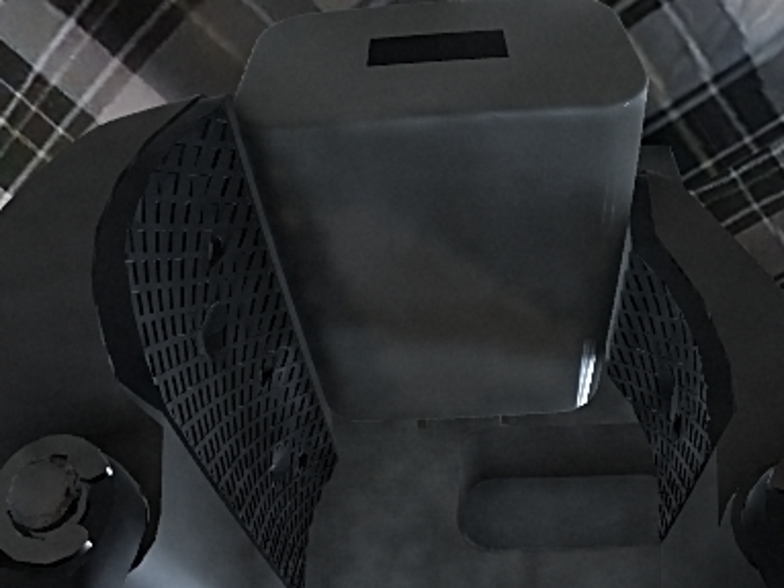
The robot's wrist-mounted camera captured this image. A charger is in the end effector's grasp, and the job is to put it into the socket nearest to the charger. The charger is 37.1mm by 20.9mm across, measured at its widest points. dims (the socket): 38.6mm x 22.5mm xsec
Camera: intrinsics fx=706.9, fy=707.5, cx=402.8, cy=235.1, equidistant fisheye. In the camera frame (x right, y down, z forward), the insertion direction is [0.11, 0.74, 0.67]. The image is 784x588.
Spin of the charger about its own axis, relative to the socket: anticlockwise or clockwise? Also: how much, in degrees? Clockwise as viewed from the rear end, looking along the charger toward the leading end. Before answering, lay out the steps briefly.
Across its leading end, its midline runs from (419, 416) to (508, 411)
Matched to the socket, that would run from (419, 413) to (508, 414)
So it's rolled about 4° anticlockwise
Answer: anticlockwise, 4 degrees
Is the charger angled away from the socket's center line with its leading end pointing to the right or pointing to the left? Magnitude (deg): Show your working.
Leading end at (463, 414)
50 mm back along its center line: (446, 162)
If it were straight, that would be at (438, 151)
The difference has a component of 9.2 px to the right
At about 9.42 px/mm, that's 9.2 / 9.42 = 1.0 mm
Its rear end leans asin(1.0 / 50) = 1° that way, so its leading end points to the left
Answer: left, 1 degree
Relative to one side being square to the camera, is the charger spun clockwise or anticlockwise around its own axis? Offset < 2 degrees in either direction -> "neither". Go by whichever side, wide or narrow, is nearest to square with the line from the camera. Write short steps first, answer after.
Across its leading end, its midline runs from (419, 416) to (508, 411)
Square to the camera, that would run from (419, 417) to (508, 411)
So it's rolled about 1° clockwise
Answer: neither
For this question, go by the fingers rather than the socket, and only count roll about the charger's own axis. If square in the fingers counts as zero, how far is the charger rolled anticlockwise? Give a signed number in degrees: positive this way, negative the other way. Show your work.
Across its leading end, its midline runs from (419, 416) to (508, 411)
Square in the fingers, that would run from (419, 416) to (508, 411)
So it's rolled about 0°
Answer: 0
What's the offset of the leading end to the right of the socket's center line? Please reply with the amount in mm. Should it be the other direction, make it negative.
-18.9
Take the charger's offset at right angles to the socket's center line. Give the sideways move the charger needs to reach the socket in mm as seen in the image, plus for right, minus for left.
+18.9 mm
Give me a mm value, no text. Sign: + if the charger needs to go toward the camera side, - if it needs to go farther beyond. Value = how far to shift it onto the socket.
7.5
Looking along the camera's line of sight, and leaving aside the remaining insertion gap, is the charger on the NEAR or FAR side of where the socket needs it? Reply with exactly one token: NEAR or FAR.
FAR
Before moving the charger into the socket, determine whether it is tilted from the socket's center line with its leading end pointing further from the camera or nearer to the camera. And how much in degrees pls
further, 2 degrees
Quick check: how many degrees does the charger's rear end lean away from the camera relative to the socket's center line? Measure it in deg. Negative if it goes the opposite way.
-2
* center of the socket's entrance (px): (580, 484)
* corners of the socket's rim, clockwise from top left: (461, 426), (687, 420), (706, 540), (455, 549)
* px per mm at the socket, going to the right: 6.2
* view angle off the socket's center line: 28 degrees
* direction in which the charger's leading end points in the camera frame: [0.10, 0.71, 0.69]
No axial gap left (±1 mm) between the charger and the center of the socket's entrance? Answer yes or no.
no
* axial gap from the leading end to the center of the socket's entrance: 8.2 mm
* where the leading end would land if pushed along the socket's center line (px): (465, 441)
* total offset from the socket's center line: 20.3 mm
